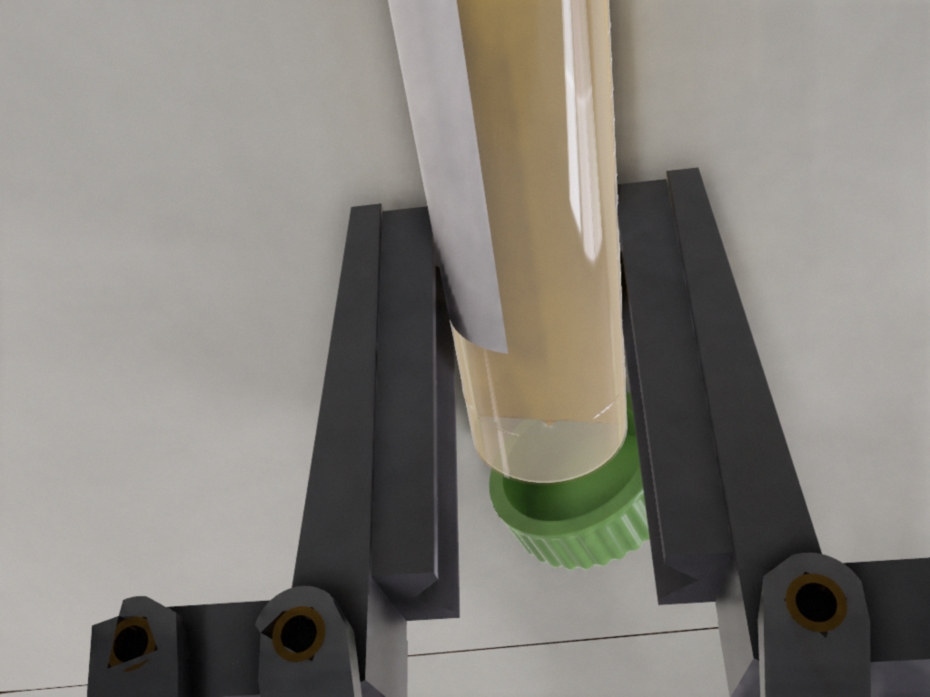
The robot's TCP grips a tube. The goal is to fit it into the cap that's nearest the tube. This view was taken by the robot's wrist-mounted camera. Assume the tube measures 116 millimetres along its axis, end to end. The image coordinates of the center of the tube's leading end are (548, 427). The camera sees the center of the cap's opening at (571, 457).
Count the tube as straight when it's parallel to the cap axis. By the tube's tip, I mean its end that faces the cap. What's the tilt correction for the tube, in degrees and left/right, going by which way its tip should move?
18° right

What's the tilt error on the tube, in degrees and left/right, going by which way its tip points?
18° left

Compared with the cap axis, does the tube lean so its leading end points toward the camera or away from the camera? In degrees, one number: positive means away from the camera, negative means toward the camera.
7

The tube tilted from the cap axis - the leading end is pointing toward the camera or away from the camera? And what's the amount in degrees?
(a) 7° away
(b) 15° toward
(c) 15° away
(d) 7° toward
a

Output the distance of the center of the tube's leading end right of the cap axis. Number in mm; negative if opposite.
-0.5

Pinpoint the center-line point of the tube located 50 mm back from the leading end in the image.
(519, 180)

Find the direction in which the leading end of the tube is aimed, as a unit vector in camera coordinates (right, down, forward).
[0.14, 0.76, 0.63]

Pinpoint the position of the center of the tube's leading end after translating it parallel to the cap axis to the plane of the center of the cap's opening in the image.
(570, 459)

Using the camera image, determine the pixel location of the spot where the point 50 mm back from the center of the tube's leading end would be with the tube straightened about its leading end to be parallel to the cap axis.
(407, 210)
